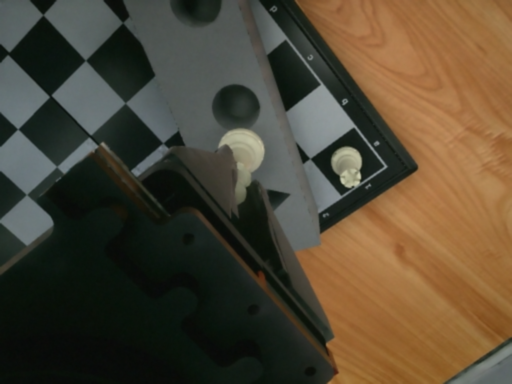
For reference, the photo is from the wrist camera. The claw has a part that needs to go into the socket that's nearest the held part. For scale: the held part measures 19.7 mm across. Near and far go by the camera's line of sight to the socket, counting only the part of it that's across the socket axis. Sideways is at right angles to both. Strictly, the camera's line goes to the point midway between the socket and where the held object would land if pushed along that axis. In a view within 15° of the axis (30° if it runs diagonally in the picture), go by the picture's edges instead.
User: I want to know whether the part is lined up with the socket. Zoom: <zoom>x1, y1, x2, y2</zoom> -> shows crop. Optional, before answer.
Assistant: <zoom>170, 40, 310, 180</zoom>
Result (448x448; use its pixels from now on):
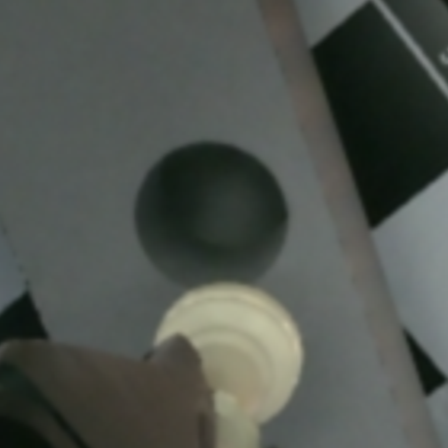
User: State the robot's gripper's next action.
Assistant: Tilt the part's rear end 5.2° nearer to the camera, pivoting on its leading end. Shift the part 0.9 cm to the left and 0.7 cm nearer to the camera. Then guide it straight in.
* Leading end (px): (230,349)
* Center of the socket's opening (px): (211,219)
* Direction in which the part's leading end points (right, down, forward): [0.10, -0.50, 0.86]
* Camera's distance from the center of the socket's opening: 22.9 cm
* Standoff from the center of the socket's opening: 3.0 cm
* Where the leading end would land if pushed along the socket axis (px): (251,282)
